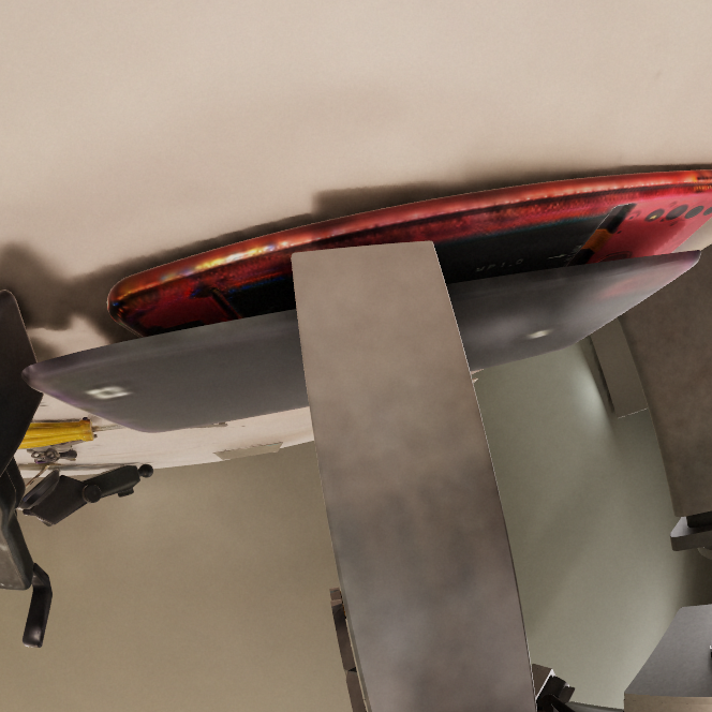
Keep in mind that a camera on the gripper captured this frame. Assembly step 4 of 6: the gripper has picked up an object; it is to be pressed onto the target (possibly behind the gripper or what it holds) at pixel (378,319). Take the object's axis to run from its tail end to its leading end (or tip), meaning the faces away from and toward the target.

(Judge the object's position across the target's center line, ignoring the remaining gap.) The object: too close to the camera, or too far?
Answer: Too far
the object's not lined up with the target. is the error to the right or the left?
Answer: to the right
